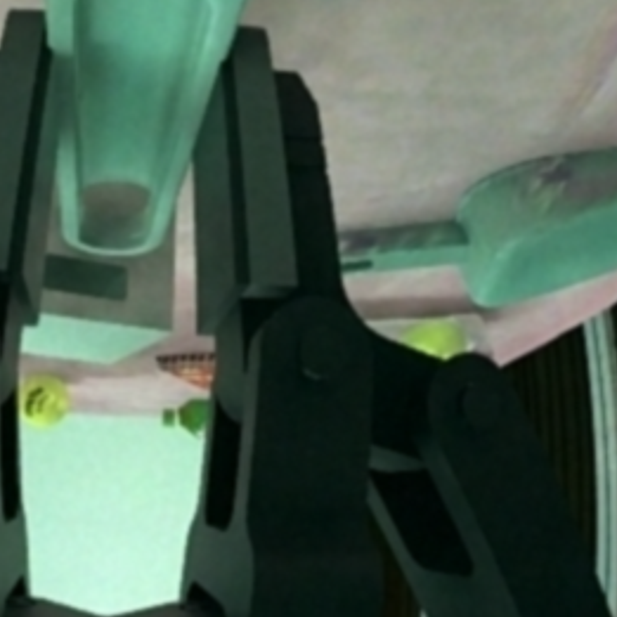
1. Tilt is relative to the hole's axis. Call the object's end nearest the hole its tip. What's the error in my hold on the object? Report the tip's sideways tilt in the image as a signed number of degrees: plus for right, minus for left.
15°
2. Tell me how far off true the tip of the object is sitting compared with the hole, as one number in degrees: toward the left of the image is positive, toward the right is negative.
-15°
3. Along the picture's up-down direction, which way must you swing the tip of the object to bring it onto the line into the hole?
Upward
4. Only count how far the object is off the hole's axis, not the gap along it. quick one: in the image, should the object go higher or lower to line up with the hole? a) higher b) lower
b
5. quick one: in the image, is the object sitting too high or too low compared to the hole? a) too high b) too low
a
